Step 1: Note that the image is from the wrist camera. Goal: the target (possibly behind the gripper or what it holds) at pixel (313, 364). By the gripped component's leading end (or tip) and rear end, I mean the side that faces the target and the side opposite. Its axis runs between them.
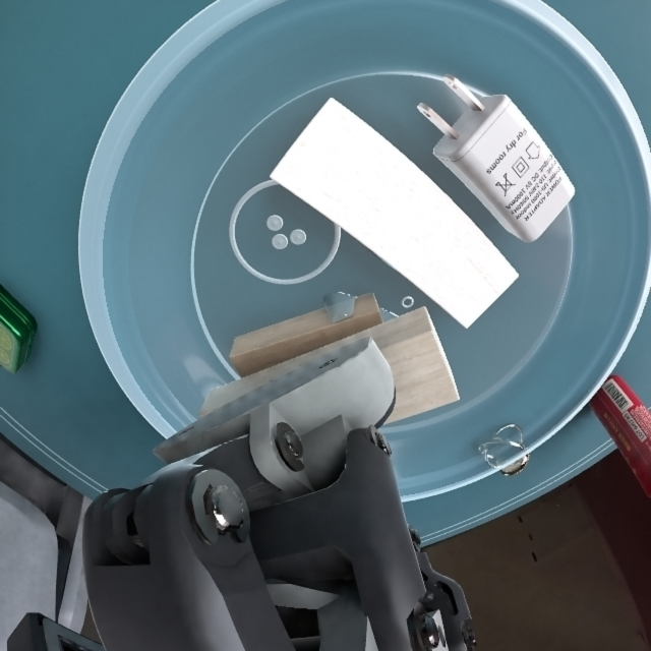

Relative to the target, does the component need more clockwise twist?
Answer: Yes.

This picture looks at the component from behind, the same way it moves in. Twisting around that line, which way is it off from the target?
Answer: Counterclockwise.

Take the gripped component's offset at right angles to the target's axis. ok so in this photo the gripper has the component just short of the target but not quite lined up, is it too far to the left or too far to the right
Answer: too far to the right

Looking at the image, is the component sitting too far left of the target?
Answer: No

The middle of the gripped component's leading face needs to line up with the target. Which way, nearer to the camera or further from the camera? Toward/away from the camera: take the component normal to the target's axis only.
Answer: Nearer

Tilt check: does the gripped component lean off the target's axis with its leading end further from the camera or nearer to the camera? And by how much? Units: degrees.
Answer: 1.2° further
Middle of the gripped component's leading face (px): (322,384)
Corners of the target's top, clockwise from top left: (226,357), (380,308), (397,369), (260,407)
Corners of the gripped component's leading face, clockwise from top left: (210,389), (425,305), (451,372), (252,434)
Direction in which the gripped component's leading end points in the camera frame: [0.11, -0.52, 0.85]
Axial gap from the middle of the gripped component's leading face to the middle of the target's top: 8 mm
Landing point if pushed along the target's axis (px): (321,369)
